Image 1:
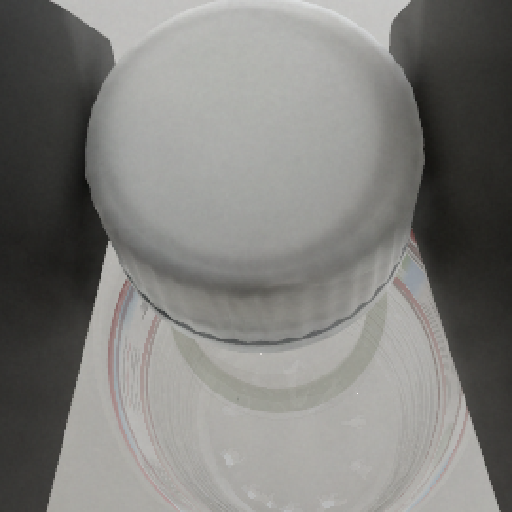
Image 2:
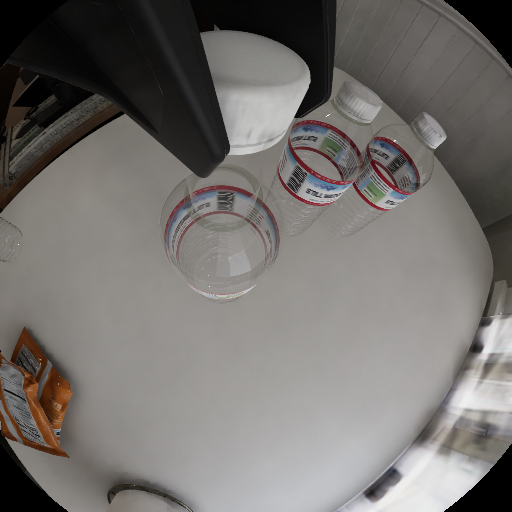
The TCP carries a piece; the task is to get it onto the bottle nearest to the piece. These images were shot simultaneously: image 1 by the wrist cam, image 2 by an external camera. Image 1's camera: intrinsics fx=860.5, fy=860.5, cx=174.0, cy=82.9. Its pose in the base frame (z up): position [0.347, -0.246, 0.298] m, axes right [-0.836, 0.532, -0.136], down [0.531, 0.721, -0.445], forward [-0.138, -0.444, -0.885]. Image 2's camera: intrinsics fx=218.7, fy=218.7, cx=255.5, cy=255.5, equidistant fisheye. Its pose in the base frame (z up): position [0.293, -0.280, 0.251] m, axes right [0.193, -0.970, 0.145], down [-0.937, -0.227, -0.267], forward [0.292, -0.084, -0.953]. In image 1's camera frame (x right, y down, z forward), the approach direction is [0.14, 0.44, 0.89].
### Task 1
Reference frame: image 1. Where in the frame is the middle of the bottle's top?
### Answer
(274, 294)

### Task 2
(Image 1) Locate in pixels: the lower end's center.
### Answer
(258, 202)

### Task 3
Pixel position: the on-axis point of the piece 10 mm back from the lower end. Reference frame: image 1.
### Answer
(253, 152)

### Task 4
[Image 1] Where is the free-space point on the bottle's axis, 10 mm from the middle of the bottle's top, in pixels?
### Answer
(271, 276)

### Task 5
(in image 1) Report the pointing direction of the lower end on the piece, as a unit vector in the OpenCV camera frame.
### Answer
[0.13, 0.54, 0.83]

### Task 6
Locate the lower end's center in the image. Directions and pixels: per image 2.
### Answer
(228, 107)

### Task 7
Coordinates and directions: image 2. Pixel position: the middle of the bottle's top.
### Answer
(223, 193)

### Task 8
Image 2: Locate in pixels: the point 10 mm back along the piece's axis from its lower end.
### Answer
(235, 72)

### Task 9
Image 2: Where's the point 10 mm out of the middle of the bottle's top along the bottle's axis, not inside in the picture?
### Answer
(224, 177)

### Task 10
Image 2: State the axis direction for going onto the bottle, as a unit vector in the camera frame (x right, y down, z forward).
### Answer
[-0.14, 0.27, 0.95]

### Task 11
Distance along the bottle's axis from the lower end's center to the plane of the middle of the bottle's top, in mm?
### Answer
38.4 mm

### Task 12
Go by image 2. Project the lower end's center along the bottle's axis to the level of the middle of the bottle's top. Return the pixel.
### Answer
(224, 193)

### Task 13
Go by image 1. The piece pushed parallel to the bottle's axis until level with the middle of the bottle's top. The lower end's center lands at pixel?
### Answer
(272, 293)

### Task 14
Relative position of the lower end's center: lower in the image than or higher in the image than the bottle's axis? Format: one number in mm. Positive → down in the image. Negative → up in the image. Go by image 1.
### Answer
-0.1

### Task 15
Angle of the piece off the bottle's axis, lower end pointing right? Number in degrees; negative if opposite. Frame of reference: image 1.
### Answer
0

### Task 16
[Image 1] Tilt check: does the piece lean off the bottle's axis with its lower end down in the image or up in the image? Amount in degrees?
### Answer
down, 6°
